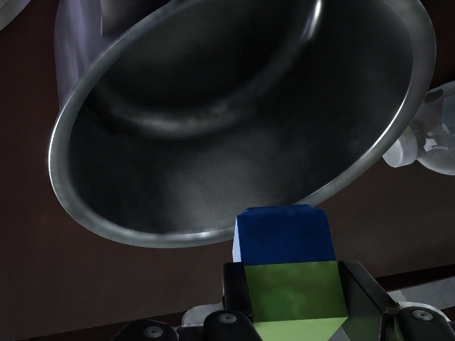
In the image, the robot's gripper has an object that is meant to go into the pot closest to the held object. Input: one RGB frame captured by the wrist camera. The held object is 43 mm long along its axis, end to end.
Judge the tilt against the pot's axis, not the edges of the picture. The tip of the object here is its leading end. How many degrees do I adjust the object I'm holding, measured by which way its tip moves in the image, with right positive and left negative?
-13°

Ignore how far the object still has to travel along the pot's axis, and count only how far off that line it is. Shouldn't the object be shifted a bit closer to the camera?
Yes
